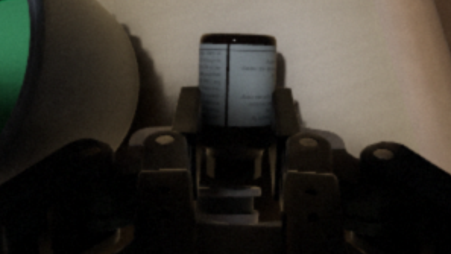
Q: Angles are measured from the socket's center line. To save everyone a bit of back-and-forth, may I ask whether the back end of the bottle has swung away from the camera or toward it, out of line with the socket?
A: Toward
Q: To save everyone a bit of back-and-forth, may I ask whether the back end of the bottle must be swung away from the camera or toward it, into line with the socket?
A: Away
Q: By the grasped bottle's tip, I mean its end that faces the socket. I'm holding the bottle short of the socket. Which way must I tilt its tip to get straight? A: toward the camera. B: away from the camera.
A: A
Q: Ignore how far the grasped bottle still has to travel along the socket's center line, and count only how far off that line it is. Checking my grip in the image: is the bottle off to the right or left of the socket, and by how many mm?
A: Right, 3.1 mm
